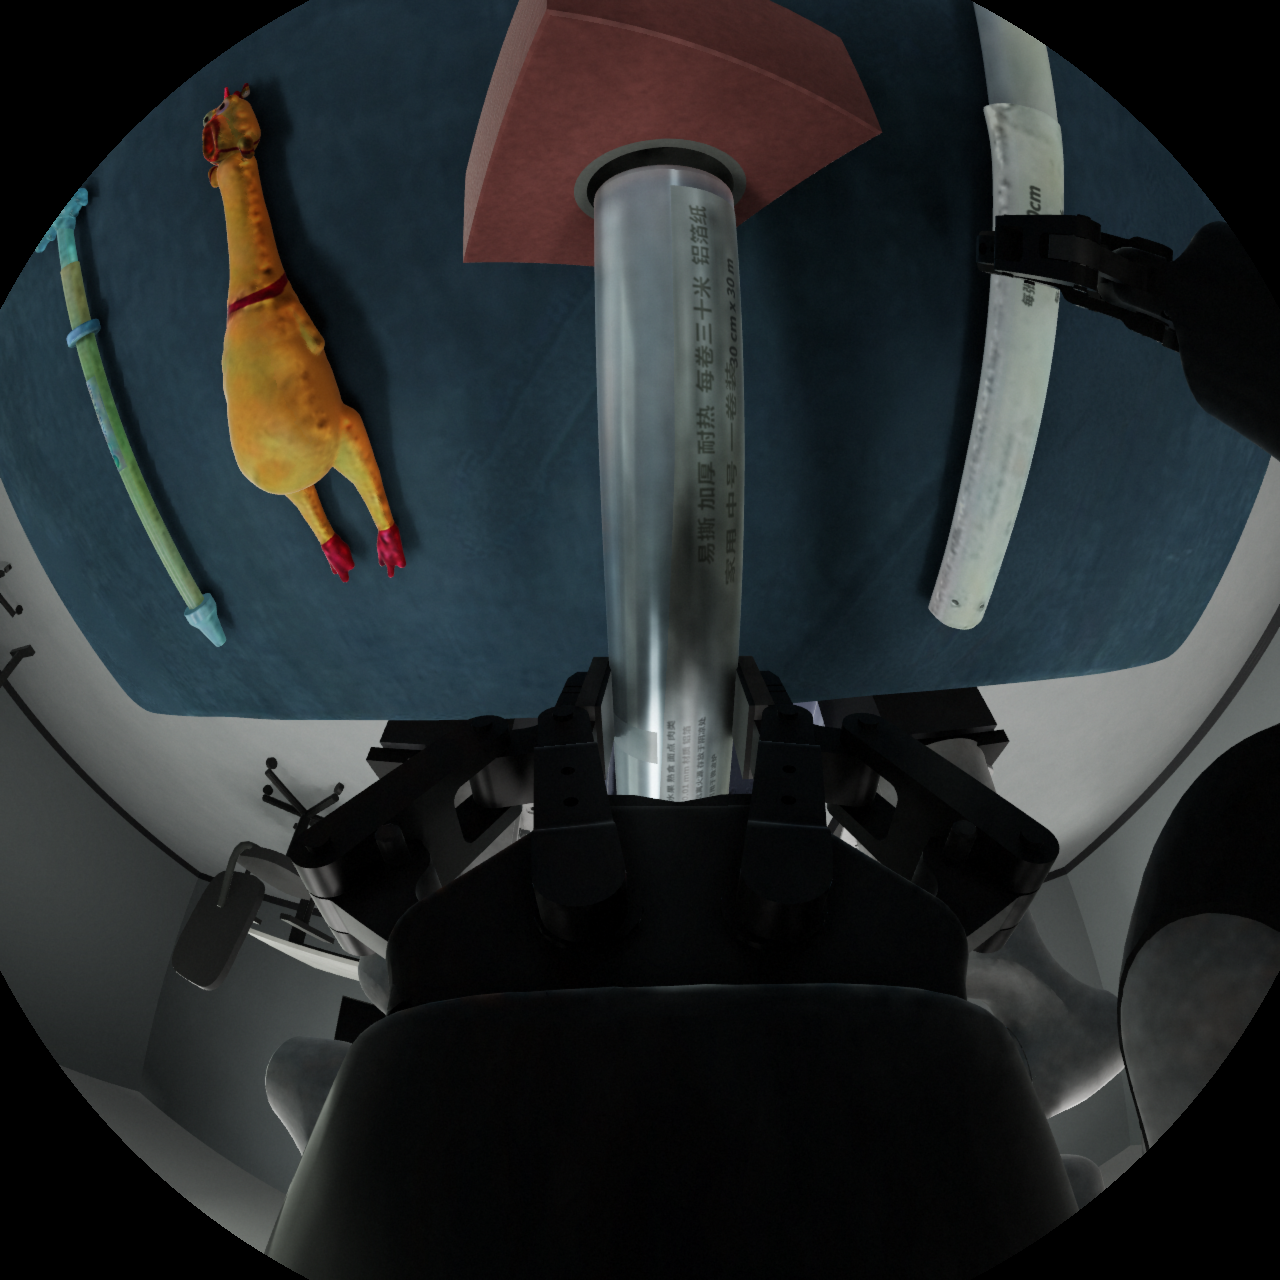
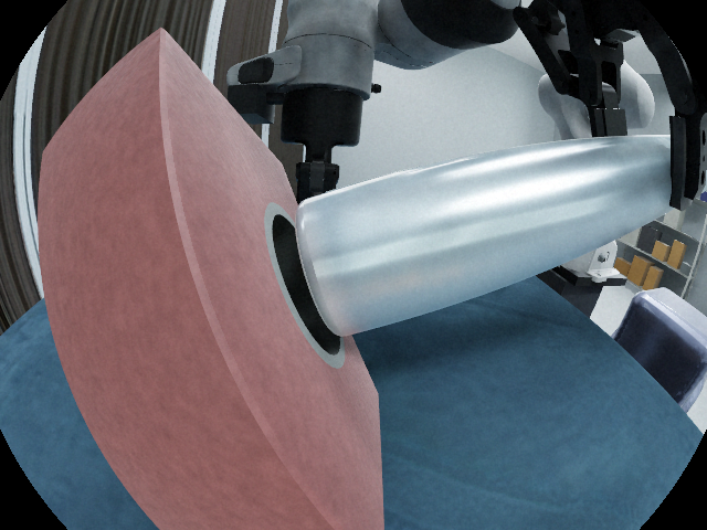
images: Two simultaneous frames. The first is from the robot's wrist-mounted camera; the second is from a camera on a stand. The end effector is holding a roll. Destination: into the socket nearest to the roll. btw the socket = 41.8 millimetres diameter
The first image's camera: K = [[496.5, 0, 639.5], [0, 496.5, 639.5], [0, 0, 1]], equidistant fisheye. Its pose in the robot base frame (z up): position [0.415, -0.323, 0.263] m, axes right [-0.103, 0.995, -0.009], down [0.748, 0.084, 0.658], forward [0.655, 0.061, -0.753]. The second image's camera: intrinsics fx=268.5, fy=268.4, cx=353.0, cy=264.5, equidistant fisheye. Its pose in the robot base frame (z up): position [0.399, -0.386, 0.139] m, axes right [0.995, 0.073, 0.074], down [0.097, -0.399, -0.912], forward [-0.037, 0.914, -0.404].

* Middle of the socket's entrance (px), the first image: (660, 190)
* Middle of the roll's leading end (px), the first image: (663, 194)
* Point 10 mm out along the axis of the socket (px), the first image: (664, 215)
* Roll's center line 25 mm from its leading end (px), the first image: (666, 268)
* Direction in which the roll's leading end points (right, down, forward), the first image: [-0.02, -0.94, -0.35]
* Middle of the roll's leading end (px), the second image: (318, 269)
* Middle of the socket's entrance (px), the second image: (309, 283)
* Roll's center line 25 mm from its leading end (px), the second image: (406, 244)
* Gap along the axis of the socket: 3.9 mm
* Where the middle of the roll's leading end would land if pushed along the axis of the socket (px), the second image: (305, 275)
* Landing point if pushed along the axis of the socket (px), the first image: (662, 185)

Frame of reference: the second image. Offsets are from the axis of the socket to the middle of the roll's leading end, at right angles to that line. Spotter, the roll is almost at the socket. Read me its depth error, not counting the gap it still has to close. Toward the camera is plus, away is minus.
+0.7 mm

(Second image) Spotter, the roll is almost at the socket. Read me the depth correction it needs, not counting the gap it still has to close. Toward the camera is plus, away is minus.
-0.7 mm

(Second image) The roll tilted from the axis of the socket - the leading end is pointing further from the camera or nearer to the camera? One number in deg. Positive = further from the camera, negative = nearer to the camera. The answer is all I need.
0.8

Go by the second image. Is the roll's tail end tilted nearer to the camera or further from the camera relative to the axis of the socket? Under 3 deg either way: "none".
none

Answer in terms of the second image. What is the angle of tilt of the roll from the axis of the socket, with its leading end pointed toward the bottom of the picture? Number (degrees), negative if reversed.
-6.8

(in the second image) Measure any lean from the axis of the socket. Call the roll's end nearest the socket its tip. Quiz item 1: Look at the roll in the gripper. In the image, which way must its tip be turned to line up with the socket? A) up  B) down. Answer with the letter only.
B

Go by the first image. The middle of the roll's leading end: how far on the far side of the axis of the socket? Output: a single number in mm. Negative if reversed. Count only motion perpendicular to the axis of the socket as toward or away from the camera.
-2.6
